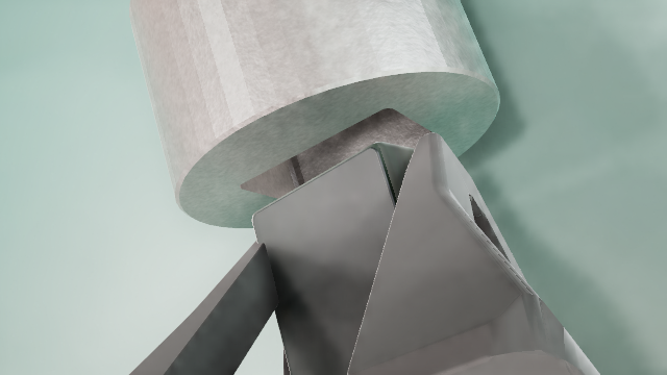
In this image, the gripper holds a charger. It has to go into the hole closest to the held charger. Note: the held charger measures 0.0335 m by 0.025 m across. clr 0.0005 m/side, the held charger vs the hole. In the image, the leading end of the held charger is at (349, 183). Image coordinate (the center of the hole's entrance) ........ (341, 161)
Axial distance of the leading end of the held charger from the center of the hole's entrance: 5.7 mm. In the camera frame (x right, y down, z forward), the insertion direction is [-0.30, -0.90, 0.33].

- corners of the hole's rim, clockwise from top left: (235, 187), (388, 106), (441, 137), (304, 205)
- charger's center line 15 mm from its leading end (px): (371, 256)
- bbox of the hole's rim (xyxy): [235, 106, 441, 205]
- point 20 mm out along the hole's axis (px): (373, 255)
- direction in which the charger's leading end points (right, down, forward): [-0.27, -0.91, 0.32]
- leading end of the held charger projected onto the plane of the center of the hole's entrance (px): (341, 157)
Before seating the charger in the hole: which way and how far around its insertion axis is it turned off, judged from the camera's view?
counterclockwise 12°
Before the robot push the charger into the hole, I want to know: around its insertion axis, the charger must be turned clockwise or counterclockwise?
Clockwise
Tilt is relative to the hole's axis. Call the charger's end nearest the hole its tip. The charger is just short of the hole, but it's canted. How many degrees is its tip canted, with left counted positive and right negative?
-2°
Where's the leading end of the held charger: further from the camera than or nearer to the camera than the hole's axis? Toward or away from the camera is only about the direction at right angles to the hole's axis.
nearer
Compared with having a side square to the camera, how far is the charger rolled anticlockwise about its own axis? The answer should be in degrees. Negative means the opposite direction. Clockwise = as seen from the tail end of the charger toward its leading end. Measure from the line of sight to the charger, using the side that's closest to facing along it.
35
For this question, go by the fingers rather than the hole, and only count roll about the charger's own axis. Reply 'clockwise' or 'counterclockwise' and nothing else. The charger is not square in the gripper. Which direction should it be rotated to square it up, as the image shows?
clockwise
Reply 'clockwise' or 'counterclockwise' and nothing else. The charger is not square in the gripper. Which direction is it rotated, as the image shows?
counterclockwise
